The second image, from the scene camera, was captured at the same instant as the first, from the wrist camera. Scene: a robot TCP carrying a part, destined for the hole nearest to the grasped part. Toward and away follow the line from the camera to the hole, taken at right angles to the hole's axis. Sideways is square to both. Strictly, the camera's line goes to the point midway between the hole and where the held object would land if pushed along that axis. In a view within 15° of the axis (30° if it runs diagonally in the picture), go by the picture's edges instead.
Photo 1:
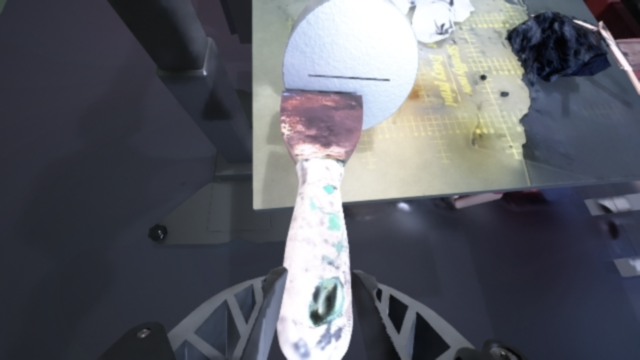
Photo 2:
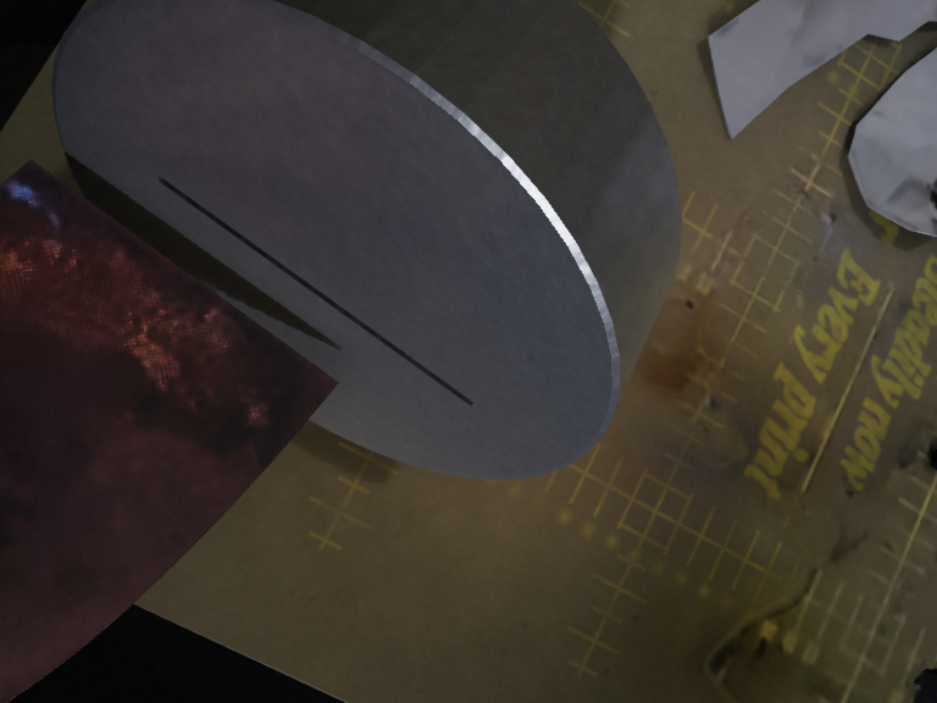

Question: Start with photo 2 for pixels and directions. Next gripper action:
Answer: Shift the part 23.5 mm to the right and 17.3 mm toward the viewer. Then guide it straight in.
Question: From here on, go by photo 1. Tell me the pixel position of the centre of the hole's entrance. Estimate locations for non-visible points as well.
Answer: (349,77)
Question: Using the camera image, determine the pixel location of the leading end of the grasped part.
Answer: (322,93)
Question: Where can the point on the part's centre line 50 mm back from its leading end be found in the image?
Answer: (321,121)
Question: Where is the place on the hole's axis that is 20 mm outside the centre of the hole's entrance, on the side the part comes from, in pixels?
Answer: (351,87)
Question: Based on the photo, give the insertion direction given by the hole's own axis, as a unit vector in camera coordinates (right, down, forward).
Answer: [0.01, -0.74, 0.68]
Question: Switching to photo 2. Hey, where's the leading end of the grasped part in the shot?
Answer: (189,274)
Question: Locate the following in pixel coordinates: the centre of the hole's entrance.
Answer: (321,295)
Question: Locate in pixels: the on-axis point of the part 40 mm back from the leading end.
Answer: (54,414)
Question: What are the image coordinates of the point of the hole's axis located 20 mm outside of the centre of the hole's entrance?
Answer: (266,364)
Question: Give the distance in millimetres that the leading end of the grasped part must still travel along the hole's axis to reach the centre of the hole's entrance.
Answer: 7.3 mm
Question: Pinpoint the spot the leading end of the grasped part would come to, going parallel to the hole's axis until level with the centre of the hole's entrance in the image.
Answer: (210,252)
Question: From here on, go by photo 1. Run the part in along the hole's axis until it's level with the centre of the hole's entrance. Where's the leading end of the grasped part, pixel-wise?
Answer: (322,89)
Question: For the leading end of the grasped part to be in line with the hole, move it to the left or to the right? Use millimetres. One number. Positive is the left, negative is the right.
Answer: -27.9
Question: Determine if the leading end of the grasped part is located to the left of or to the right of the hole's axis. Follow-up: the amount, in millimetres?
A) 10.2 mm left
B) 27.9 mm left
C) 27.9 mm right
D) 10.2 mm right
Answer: B
